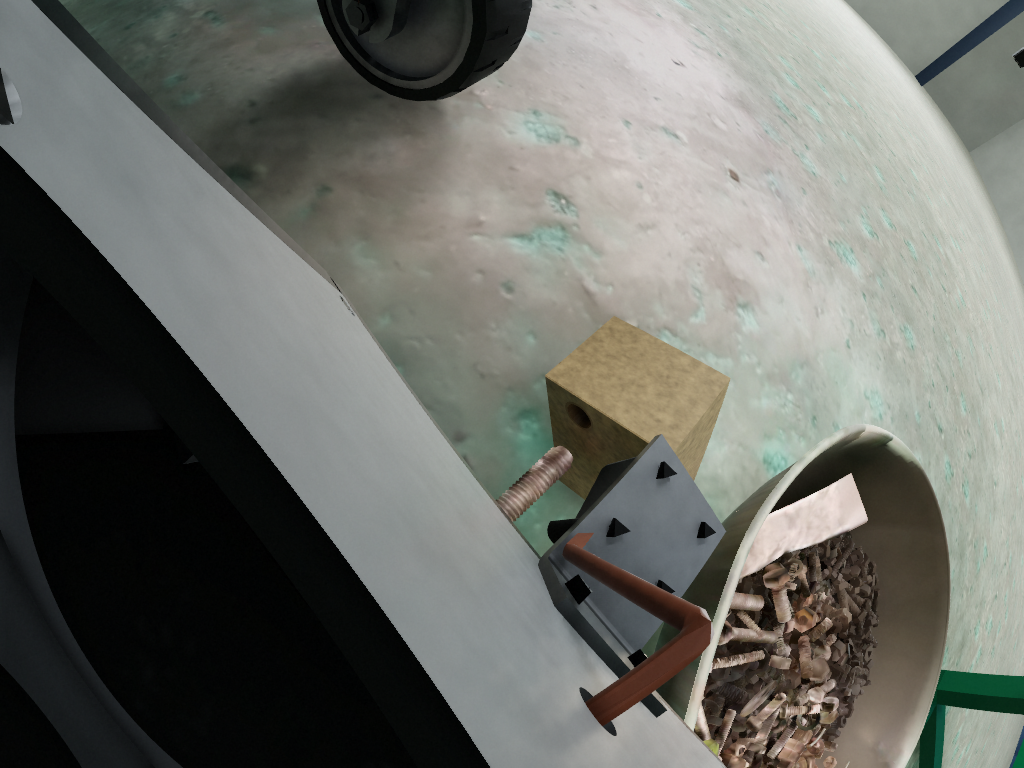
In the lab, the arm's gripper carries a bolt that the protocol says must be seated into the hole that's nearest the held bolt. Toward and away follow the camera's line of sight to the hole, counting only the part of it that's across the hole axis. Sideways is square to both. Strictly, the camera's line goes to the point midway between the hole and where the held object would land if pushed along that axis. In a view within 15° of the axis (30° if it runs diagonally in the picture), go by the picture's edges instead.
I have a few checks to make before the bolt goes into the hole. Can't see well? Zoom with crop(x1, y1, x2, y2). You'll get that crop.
crop(480, 370, 660, 550)
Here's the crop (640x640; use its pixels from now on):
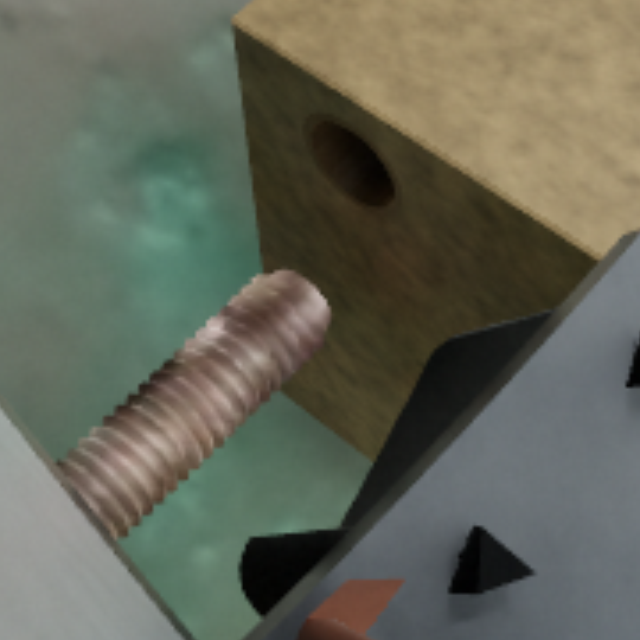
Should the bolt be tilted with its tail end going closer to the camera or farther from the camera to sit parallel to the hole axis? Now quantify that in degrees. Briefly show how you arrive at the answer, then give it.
If it were straight, the bolt would be seen about 68° from end-on
It's seen about 65° from end-on
Its tail end leans 68 - 65 = 3° closer to the camera, so its leading end points farther from the camera
Final answer: farther, 3 degrees
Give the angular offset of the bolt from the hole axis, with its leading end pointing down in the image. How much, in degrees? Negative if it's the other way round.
0
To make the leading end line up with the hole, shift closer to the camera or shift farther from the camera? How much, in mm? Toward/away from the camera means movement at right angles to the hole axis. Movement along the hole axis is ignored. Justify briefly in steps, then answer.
Leading end at (303, 297), hole at (352, 164)
Gap along the axis ≈ 9.1 mm
Pushed straight in, it lands at (352, 249)
Its miss has a component of 58.5 px farther from the camera
Scale that way ≈ 3.62 px/mm
Offset = 58.5 / 3.62 = 16.2 mm
Final answer: closer, 16.2 mm
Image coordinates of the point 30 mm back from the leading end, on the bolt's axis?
(128, 464)
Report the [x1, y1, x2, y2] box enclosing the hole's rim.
[310, 120, 394, 207]
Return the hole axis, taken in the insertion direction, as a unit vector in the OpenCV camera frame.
[0.71, -0.59, 0.38]
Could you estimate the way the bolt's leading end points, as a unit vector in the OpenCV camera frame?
[0.70, -0.57, 0.43]
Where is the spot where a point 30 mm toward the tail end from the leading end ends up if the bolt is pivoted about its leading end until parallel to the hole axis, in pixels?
(125, 467)
